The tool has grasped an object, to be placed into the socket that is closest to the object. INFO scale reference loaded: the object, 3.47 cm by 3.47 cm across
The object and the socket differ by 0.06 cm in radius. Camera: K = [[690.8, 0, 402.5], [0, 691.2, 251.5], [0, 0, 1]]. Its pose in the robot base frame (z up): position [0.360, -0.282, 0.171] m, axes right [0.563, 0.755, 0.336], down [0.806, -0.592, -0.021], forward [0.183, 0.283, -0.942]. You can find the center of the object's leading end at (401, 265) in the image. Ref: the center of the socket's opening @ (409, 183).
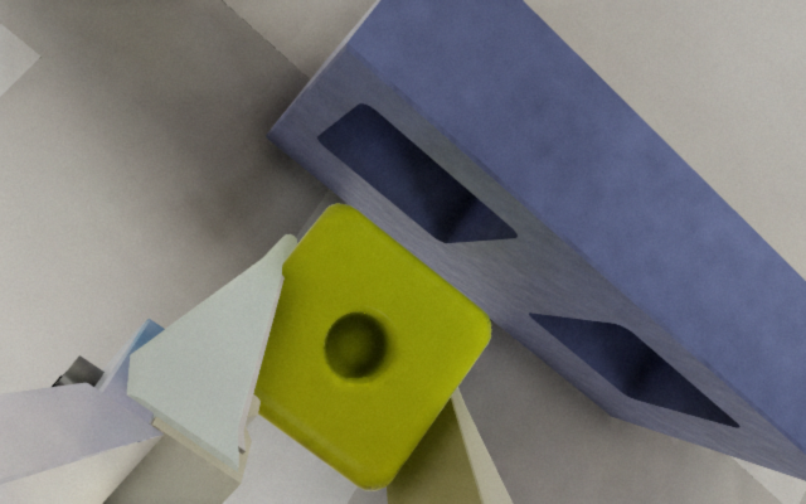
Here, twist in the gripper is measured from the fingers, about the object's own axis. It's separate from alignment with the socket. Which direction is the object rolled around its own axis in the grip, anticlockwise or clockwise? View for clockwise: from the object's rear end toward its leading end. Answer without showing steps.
Anticlockwise

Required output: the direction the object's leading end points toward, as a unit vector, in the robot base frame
[-0.26, 0.96, 0.03]

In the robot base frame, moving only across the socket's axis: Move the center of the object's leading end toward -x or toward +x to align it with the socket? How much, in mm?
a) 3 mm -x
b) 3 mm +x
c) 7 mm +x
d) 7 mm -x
d

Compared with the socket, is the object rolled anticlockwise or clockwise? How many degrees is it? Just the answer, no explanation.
Anticlockwise, 7.6°

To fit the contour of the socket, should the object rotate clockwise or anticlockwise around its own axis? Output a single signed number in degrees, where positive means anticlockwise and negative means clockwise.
-7.6

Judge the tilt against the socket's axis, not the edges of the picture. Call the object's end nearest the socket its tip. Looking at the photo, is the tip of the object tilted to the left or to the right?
To the right.

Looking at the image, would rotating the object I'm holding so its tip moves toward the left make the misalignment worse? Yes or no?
No

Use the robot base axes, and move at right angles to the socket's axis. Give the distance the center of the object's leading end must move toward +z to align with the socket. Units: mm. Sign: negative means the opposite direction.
-2

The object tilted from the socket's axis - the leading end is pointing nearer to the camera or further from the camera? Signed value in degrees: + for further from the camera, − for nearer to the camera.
-1.5

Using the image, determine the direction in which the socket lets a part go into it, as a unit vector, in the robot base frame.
[-0.28, 0.96, 0.00]

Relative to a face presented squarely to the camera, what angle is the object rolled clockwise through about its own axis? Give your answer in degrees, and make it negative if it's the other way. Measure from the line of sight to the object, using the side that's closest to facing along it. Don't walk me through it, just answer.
8.2
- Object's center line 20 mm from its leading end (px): (335, 353)
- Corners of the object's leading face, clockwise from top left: (341, 193), (504, 323), (446, 319), (319, 219)
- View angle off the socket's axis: 72.5°
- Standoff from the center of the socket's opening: 14 mm
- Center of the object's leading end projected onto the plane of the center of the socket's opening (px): (443, 206)
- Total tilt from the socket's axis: 2.1°
